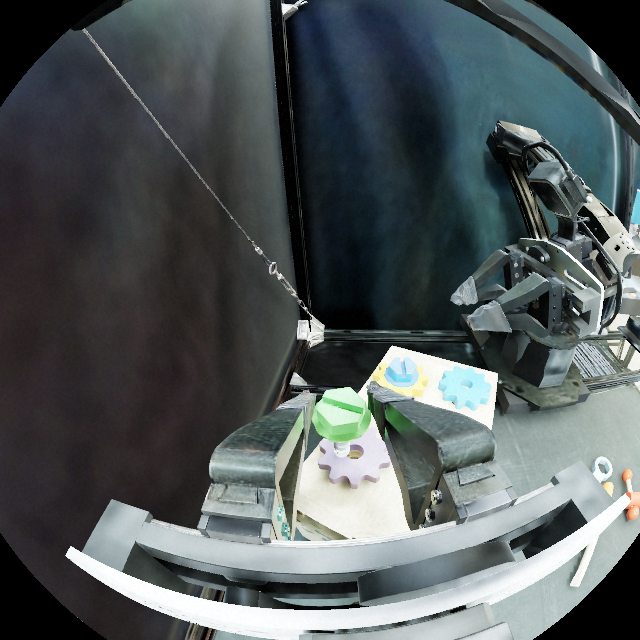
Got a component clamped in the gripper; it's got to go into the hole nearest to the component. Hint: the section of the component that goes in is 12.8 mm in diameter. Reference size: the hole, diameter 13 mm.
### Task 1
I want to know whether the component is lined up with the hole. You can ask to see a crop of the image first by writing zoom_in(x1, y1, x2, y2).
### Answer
zoom_in(290, 390, 390, 490)
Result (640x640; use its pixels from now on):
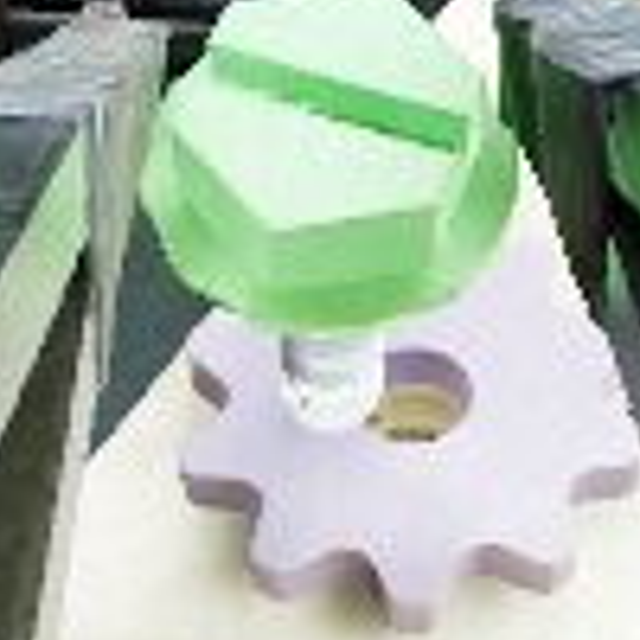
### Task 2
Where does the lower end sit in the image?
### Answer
(332, 390)
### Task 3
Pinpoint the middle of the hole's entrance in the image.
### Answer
(413, 393)
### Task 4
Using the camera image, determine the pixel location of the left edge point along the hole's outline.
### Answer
(353, 395)
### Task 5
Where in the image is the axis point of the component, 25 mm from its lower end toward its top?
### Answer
(331, 291)
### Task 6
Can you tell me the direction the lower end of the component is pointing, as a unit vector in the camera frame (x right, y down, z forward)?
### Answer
[0.07, 0.79, 0.61]
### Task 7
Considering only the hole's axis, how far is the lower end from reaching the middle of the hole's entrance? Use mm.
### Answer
1.4 mm
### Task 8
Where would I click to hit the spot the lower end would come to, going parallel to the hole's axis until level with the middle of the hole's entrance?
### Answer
(332, 396)
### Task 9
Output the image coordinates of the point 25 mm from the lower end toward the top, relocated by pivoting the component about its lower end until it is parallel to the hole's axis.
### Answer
(326, 261)
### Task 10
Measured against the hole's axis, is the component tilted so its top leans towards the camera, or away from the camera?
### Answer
Towards
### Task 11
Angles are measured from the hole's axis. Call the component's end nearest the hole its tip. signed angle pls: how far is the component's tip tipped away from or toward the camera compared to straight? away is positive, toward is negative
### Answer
+8°
